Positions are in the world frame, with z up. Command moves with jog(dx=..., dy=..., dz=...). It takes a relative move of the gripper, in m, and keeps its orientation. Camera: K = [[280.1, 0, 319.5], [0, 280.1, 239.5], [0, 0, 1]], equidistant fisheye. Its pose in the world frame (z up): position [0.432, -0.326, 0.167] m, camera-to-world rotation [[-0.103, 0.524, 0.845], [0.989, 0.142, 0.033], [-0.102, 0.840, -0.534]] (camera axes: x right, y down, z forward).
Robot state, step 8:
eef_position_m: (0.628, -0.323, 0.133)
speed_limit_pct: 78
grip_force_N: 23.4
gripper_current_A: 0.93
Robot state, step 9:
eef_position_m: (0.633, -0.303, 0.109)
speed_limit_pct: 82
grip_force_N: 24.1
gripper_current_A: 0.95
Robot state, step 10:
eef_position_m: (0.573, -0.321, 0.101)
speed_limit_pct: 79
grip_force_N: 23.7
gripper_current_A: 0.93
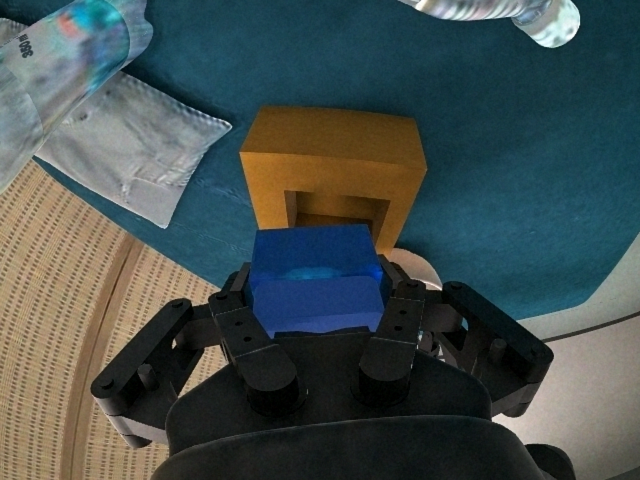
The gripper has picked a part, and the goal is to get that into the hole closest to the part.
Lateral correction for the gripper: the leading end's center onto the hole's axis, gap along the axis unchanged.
jog(dx=0.004, dy=0.011, dz=0.000)

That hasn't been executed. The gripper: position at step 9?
(0.633, -0.303, 0.109)
